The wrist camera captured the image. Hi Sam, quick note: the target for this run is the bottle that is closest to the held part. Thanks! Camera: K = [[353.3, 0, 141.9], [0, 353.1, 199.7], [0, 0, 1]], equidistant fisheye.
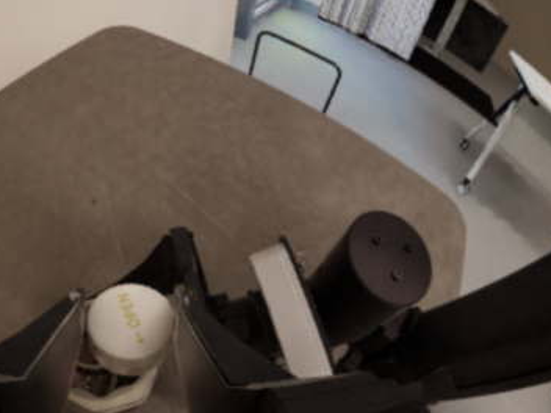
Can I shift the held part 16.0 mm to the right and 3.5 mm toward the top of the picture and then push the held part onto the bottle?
No. That move goes the wrong way. Tilt the held part's top 14 degrees toward the bottom of the picture, pivoting on its leading end. Shift the held part 16.0 mm to the left and 3.5 mm toward the top of the picture. Then push it straight on.
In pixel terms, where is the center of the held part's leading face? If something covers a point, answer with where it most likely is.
(130, 338)
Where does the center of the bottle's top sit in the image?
(91, 334)
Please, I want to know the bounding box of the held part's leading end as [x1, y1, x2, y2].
[89, 304, 171, 376]
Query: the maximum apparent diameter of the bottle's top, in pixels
61 px
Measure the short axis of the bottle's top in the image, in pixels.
58 px
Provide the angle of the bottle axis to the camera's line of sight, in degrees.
14 degrees
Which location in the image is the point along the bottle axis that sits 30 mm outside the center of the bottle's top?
(80, 314)
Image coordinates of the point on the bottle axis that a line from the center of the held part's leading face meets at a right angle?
(87, 328)
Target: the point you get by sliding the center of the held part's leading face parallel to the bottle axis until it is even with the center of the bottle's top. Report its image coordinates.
(131, 344)
